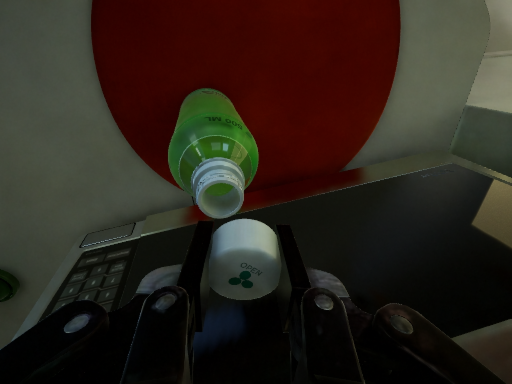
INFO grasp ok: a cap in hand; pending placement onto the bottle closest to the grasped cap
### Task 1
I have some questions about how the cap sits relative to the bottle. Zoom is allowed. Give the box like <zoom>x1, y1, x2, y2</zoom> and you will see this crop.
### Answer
<zoom>140, 140, 310, 310</zoom>
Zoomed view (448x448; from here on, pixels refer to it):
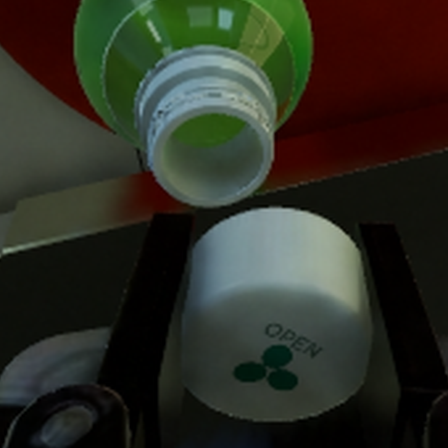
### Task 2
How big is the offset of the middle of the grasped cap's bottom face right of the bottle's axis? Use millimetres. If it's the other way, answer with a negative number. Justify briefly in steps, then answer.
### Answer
Leading end at (275, 276), bottle at (213, 158)
Gap along the axis ≈ 31.8 mm
Pushed straight on, it lands at (250, 173)
Its miss has a component of 33.6 px right
Scale that way ≈ 4.85 px/mm
Offset = 33.6 / 4.85 = 6.9 mm
Answer: 6.9
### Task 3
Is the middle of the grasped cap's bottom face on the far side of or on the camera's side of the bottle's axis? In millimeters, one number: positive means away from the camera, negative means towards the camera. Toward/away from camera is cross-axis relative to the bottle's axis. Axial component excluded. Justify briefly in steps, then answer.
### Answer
Leading end at (275, 276), bottle at (213, 158)
Gap along the axis ≈ 31.8 mm
Pushed straight on, it lands at (250, 173)
Its miss has a component of 21.5 px away from the camera
Scale that way ≈ 4.03 px/mm
Offset = 21.5 / 4.03 = 5.3 mm
Answer: 5.3
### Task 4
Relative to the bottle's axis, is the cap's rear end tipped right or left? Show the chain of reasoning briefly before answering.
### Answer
Leading end at (275, 276)
10 mm back along its center line: (274, 321)
If it were straight, that would be at (286, 321)
The difference has a component of 11.1 px left
At about 6.53 px/mm, that's 11.1 / 6.53 = 1.7 mm
Its rear end leans asin(1.7 / 10) = 10° that way, so its leading end points right
Answer: left
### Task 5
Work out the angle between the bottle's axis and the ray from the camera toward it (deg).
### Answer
32 degrees
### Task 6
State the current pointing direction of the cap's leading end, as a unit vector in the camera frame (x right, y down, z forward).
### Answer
[-0.03, -0.50, 0.87]
